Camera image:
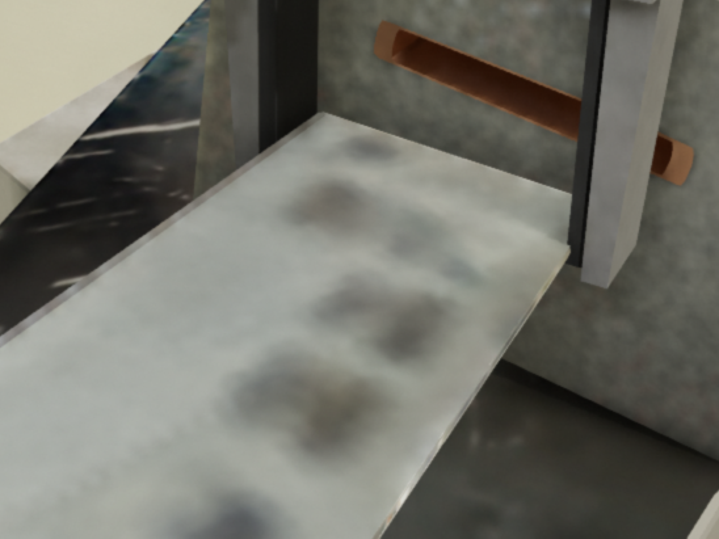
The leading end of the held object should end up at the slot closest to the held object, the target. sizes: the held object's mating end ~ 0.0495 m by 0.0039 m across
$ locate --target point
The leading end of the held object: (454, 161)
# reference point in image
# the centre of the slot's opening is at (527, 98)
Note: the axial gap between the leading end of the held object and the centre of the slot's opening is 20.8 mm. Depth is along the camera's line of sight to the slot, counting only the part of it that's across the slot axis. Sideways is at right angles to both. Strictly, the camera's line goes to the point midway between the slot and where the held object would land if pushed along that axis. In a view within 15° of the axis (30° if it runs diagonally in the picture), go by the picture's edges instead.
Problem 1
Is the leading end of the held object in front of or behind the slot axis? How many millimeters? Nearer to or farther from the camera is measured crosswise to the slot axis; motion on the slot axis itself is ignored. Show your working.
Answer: Leading end at (454, 161), slot at (527, 98)
Gap along the axis ≈ 20.8 mm
Pushed straight in, it lands at (510, 109)
Its miss has a component of 19.9 px away from the viewer
Scale that way ≈ 4.77 px/mm
Offset = 19.9 / 4.77 = 4.2 mm
Answer: 4.2 mm behind
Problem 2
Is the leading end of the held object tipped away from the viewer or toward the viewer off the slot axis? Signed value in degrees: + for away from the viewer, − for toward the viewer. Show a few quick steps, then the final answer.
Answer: Leading end at (454, 161)
50 mm back along its center line: (300, 314)
If it were straight, that would be at (275, 332)
The difference has a component of 29.1 px toward the viewer
At about 5.4 px/mm, that's 29.1 / 5.4 = 5.4 mm
Its back end leans asin(5.4 / 50) = 6° that way, so its leading end points away from the viewer
Answer: 6
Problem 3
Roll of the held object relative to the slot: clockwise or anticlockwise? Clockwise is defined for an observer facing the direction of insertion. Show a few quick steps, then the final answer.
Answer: Across its leading end, its midline runs from (318, 115) to (599, 210)
Matched to the slot, that would run from (319, 109) to (597, 217)
So it's rolled about 3° anticlockwise
Answer: Anticlockwise
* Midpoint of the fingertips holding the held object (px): (432, 205)
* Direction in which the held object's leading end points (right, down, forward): [0.35, -0.30, 0.89]
